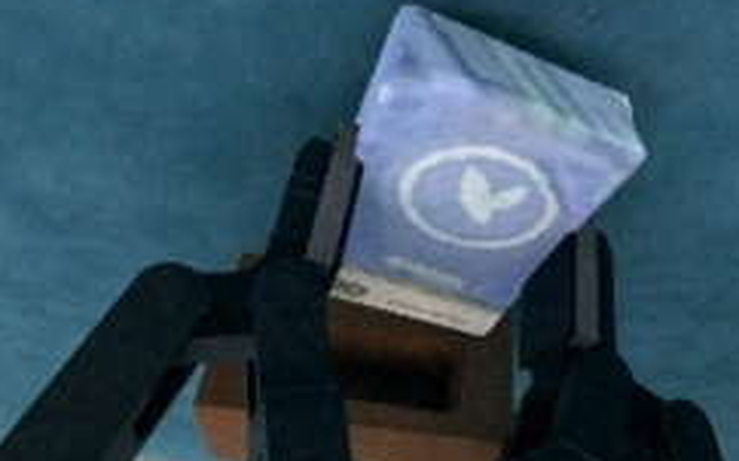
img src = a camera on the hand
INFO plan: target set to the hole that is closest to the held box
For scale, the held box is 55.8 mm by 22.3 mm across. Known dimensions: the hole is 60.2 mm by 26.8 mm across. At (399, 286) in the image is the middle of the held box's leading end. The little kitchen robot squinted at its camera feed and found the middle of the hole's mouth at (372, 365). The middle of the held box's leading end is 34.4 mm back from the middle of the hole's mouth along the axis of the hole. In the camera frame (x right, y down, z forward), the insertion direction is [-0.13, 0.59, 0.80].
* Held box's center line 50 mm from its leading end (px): (470, 167)
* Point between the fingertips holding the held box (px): (455, 199)
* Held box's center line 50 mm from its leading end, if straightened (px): (424, 155)
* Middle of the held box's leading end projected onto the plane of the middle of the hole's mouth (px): (387, 345)
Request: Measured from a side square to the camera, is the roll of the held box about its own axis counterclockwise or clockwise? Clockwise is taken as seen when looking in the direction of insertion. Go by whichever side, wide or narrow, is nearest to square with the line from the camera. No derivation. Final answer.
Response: Counterclockwise
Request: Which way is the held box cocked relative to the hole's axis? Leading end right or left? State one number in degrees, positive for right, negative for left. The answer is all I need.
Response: -12
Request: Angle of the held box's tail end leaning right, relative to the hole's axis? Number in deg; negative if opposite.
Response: 12
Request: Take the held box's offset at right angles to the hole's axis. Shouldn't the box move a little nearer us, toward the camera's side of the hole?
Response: Yes
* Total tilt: 12°
